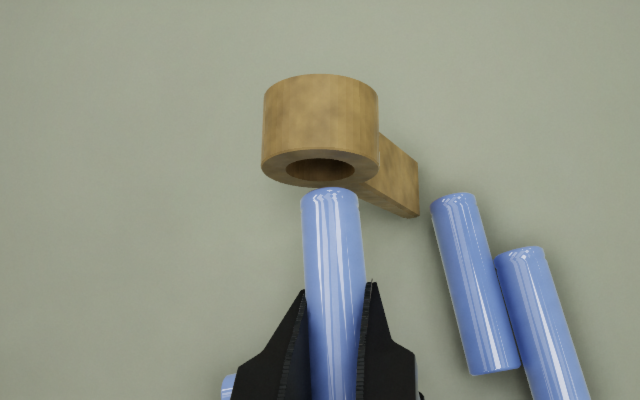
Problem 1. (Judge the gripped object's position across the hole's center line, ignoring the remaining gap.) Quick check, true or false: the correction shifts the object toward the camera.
True
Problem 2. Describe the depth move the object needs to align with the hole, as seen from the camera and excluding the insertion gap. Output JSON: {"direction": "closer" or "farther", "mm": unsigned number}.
{"direction": "closer", "mm": 2.1}
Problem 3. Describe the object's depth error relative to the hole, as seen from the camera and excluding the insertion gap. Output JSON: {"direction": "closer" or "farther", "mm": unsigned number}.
{"direction": "farther", "mm": 2.1}
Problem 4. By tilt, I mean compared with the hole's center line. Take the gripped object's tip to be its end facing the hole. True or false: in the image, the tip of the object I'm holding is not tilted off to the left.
False
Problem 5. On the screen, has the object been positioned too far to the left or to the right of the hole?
It has been positioned too far to the right.
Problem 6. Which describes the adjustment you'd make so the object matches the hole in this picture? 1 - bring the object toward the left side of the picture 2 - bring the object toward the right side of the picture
1
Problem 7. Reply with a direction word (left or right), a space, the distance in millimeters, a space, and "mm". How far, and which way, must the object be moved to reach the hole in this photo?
left 2.8 mm
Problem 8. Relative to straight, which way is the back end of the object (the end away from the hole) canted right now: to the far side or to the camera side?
Camera side
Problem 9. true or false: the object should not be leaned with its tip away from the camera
true
